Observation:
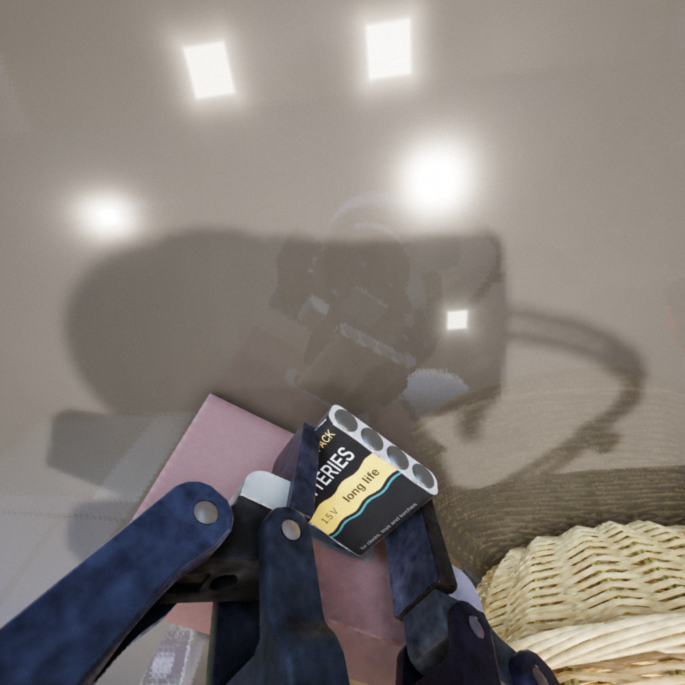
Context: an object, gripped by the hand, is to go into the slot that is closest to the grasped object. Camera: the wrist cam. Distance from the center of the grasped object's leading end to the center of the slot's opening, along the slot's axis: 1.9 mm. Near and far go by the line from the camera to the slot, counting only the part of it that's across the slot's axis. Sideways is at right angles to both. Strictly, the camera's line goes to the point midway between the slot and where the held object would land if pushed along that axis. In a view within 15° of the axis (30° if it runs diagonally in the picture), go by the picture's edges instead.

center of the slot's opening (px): (312, 521)
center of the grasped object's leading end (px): (317, 515)
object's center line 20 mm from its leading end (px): (346, 486)
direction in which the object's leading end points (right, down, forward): [-0.56, 0.73, 0.39]
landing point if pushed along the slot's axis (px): (314, 518)
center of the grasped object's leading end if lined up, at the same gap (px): (314, 518)
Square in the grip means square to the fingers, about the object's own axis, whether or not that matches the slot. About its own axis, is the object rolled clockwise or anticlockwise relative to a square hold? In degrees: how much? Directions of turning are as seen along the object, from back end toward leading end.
9° clockwise
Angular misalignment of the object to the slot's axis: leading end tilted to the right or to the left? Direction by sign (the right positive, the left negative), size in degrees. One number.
-1
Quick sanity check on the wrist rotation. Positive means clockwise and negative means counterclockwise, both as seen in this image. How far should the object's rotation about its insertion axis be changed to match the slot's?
-12°
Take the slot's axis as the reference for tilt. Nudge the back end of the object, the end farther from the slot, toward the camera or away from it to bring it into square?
Toward the camera
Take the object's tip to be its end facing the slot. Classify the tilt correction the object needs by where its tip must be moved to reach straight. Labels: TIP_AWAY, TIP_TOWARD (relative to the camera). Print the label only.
TIP_AWAY
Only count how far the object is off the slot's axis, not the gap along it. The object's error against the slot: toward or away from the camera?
Away
